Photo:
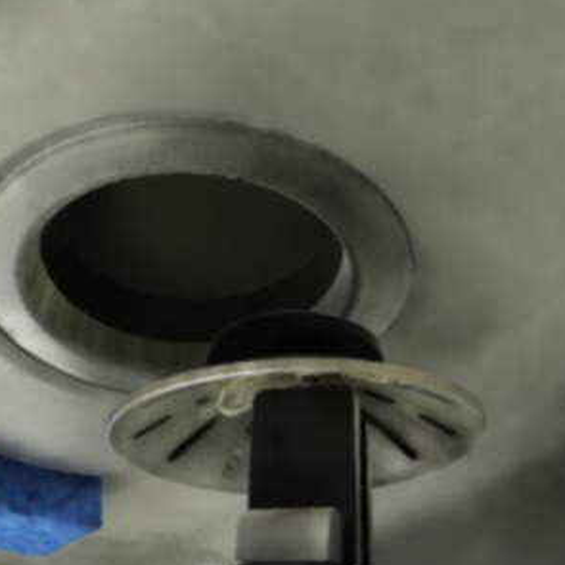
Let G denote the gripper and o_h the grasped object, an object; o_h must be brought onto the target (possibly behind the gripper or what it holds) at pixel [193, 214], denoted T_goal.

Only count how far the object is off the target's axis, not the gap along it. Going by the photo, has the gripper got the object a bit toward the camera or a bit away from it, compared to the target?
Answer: A bit toward the camera, 4.3 mm.

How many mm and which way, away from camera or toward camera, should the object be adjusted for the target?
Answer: 4.3 mm away from the camera.

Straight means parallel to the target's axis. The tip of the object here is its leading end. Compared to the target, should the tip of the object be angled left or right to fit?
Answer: Left.

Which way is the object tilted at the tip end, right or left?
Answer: Right

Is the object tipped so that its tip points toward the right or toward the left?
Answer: Its tip points toward the right.

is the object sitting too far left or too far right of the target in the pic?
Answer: too far right

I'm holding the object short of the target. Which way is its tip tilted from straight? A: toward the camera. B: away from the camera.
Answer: A

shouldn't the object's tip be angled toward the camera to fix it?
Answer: no

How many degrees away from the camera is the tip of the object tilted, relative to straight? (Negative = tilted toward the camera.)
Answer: -3°
